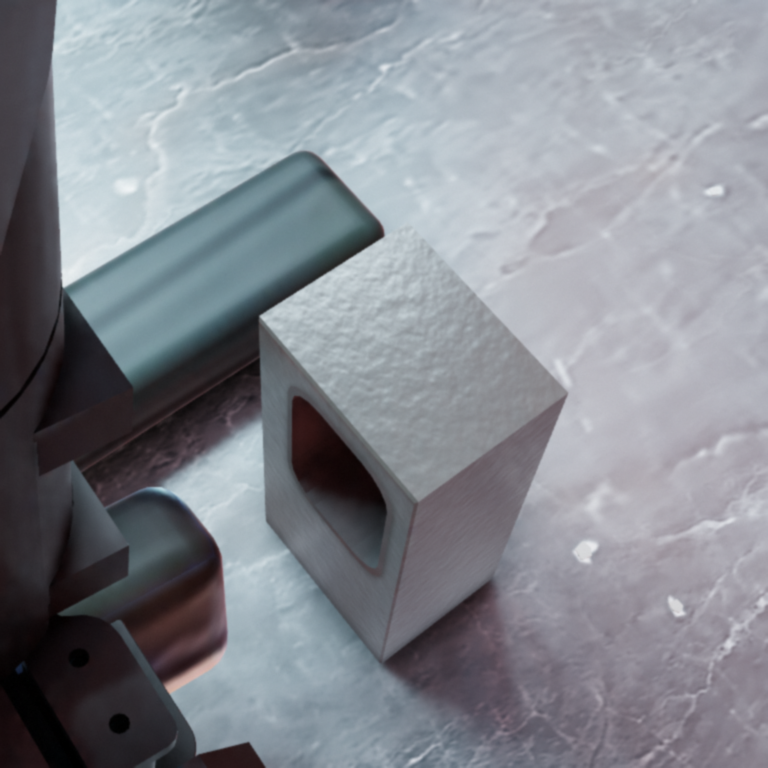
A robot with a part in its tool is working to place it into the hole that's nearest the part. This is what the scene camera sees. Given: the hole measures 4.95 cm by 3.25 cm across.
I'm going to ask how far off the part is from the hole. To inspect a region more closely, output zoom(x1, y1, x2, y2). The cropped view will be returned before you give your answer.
zoom(150, 290, 520, 660)
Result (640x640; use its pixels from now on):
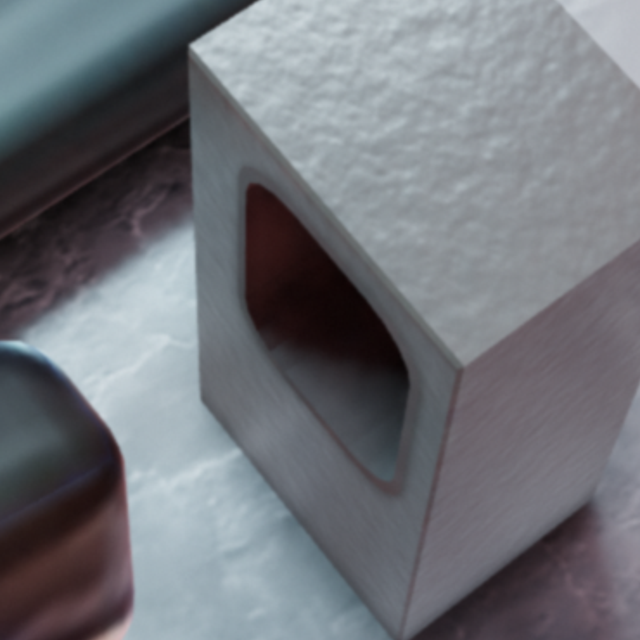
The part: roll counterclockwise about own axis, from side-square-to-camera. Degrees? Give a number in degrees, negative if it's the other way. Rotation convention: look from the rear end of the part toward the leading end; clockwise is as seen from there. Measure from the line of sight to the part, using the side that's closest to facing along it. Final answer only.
32
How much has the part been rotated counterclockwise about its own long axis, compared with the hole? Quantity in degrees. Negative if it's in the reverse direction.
13
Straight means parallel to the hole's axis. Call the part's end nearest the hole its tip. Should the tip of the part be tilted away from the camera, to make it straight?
No
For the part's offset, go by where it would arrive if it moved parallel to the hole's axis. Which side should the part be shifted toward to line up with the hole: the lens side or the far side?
the lens side
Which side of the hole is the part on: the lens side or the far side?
the far side
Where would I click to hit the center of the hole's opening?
[321, 338]
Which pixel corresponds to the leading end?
[95, 476]
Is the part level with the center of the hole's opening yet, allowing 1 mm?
no
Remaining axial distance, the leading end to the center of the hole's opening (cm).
3.2 cm
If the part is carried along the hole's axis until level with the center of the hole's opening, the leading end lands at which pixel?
[297, 335]
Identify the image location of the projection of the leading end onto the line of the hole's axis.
[115, 484]
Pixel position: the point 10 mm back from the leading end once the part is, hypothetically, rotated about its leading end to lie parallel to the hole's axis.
[29, 522]
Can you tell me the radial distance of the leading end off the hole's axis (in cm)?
0.9
